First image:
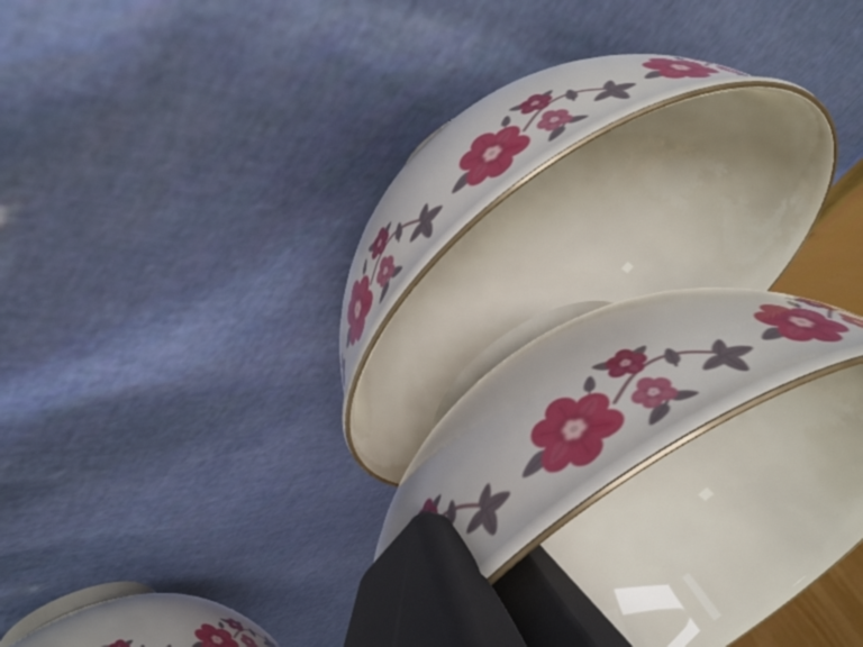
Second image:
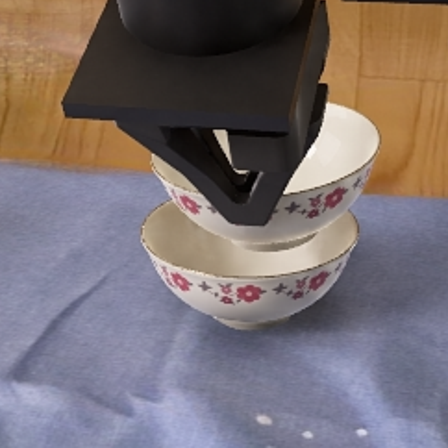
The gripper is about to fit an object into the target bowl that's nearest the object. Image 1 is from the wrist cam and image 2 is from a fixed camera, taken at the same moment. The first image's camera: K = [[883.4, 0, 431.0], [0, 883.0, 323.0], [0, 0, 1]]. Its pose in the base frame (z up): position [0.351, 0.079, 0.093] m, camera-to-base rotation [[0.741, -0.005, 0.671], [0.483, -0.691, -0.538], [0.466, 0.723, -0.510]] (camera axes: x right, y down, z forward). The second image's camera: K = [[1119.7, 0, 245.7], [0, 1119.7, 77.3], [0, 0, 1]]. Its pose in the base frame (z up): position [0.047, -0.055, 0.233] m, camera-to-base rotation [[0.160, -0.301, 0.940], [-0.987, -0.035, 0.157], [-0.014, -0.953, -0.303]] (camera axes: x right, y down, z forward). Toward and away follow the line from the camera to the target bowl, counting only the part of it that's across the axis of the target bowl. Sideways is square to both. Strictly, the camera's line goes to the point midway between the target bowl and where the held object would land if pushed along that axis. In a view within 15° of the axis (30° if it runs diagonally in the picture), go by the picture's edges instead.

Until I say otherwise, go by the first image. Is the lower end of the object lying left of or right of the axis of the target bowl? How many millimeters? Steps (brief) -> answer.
Leading end at (538, 390), target bowl at (600, 320)
Gap along the axis ≈ 4.6 mm
Pushed straight in, it lands at (523, 368)
Its miss has a component of 90.5 px left
Scale that way ≈ 6.18 px/mm
Offset = 90.5 / 6.18 = 14.6 mm
So: left, 14.6 mm
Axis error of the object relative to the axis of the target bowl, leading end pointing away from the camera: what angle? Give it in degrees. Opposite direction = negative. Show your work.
If it were straight, the object would be seen about 67° from end-on
It's seen about 61° from end-on
Its back end leans 67 - 61 = 6° toward the camera, so its leading end points away from the camera
So: 6
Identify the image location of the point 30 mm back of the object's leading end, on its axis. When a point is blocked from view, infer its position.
(648, 544)
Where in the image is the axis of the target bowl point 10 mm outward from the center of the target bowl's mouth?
(636, 366)
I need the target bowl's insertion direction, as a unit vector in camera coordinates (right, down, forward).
[-0.47, -0.72, 0.51]
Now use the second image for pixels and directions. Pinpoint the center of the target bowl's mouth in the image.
(249, 226)
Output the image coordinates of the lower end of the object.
(273, 227)
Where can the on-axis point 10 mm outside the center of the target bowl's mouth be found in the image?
(249, 204)
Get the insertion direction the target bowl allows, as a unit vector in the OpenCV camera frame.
[0.01, 0.95, 0.30]
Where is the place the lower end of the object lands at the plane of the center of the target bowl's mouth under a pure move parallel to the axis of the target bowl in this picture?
(273, 238)
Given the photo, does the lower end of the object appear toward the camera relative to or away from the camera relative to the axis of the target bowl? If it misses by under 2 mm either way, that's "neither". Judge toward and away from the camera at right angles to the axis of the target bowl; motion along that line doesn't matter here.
toward
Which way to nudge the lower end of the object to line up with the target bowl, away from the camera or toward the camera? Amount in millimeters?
away, 11.3 mm
